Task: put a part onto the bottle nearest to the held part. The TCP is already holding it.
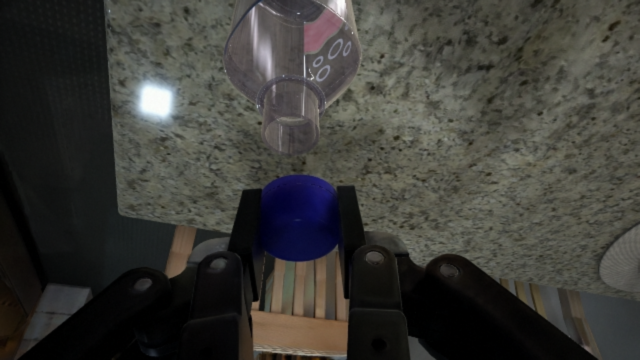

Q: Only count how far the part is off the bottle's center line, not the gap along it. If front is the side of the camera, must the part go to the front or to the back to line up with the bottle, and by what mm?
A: To the front, 2.7 mm.

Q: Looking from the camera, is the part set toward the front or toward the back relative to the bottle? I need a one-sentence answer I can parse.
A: It is set toward the back.

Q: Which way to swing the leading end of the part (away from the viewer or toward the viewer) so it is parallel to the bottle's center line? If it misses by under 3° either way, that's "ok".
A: ok

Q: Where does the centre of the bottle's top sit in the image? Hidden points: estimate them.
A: (290, 135)

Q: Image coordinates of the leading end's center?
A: (299, 200)

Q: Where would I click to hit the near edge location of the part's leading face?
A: (299, 173)

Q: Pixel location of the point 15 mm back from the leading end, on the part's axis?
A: (299, 233)

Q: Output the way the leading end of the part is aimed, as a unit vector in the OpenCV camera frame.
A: [-0.04, -0.75, 0.66]

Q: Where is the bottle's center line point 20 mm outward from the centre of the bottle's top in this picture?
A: (289, 170)

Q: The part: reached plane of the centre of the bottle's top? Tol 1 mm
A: no

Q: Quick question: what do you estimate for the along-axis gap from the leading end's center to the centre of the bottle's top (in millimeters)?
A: 32.6 mm

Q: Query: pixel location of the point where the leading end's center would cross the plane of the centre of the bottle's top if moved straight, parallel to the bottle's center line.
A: (299, 140)

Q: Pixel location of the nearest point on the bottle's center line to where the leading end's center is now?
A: (288, 195)

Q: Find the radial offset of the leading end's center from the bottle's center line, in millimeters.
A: 4.7 mm
